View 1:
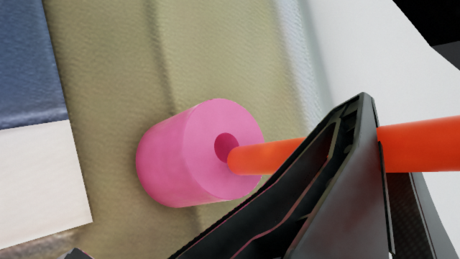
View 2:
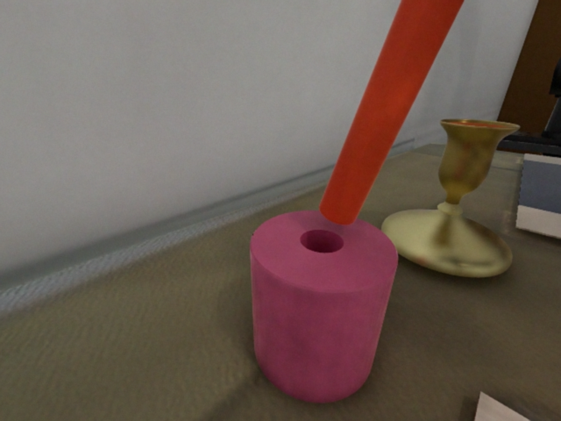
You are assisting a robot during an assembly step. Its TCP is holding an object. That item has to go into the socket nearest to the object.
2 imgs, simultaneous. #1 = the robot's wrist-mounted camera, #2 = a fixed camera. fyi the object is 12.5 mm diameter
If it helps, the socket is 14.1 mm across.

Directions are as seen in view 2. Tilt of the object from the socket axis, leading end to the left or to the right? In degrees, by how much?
15° left

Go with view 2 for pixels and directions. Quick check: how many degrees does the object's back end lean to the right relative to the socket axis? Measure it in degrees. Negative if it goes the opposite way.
15

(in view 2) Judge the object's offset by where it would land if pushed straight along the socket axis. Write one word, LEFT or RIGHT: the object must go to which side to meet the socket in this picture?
LEFT

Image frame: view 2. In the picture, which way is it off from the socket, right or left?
right

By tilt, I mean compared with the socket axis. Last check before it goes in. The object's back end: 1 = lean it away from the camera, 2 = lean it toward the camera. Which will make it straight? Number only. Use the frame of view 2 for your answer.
1

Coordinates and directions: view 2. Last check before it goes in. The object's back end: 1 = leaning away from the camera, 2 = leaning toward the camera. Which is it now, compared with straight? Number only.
2

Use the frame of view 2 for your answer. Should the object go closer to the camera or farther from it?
Closer

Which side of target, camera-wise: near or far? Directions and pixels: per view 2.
Far.

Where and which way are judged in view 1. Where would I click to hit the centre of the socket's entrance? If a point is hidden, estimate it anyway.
(227, 147)

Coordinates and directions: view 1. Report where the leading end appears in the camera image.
(239, 160)

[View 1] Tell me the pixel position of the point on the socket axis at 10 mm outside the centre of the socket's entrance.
(240, 143)

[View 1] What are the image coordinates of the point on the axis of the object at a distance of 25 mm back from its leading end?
(265, 158)

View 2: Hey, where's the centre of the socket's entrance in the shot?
(321, 240)

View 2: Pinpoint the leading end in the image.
(336, 214)

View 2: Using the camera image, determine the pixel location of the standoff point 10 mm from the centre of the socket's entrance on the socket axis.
(324, 212)

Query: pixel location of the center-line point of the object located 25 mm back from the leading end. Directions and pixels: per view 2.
(367, 142)

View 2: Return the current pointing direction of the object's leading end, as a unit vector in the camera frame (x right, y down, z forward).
[-0.25, 0.81, 0.53]

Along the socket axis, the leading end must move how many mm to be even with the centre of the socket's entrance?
6.9 mm

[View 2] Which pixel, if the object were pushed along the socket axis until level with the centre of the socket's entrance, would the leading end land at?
(333, 232)

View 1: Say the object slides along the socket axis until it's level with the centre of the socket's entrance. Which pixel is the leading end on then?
(230, 163)

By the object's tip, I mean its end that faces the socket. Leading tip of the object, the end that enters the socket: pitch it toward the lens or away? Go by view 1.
Toward the lens

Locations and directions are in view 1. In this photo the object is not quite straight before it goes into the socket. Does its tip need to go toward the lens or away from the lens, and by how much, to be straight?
Toward the lens, 15°
